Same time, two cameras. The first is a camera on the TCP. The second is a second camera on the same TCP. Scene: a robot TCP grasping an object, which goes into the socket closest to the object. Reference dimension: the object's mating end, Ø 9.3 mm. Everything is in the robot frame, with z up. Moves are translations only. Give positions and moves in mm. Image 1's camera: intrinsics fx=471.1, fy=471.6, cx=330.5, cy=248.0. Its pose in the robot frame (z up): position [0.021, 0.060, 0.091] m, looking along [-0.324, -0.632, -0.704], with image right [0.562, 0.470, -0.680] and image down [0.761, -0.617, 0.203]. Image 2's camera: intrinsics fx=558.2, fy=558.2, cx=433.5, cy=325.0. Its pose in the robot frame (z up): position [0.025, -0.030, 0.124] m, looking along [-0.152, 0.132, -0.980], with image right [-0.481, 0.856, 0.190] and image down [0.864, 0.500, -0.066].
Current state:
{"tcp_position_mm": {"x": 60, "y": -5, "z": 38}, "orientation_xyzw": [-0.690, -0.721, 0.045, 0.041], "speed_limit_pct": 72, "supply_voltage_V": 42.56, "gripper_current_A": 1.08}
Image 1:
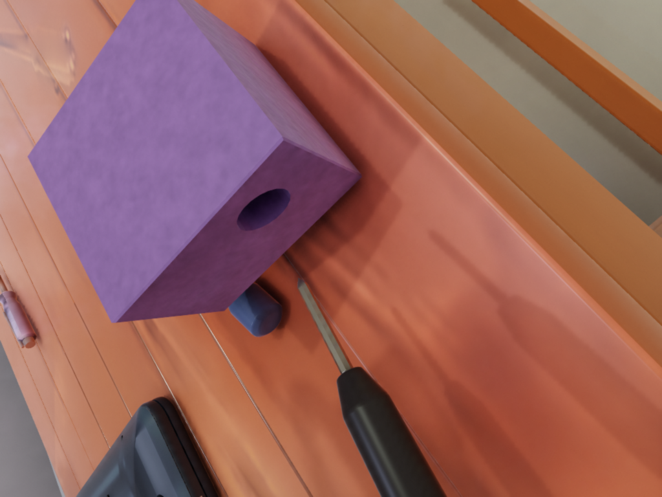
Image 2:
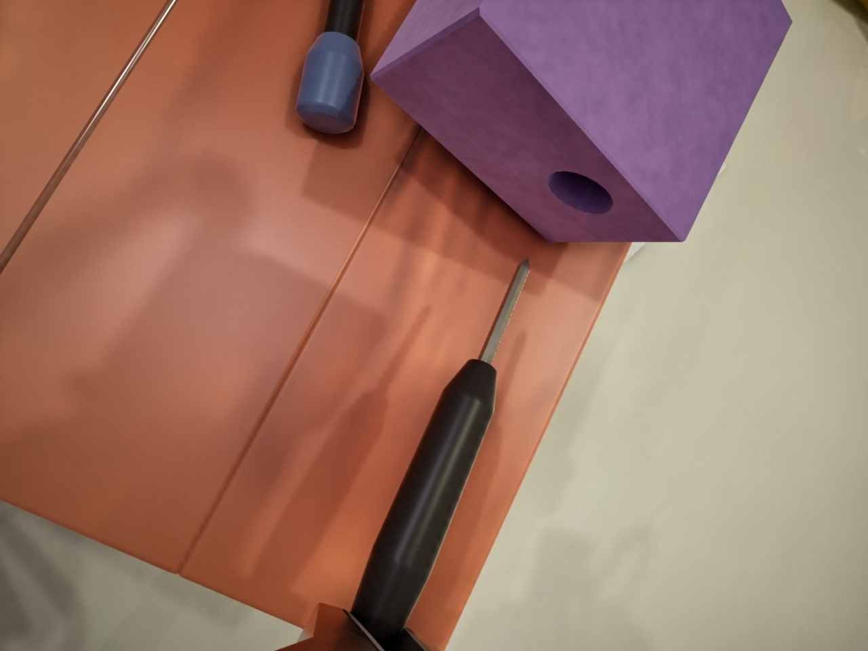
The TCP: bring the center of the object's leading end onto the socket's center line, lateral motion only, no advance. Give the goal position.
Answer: {"x": 60, "y": -2, "z": 38}
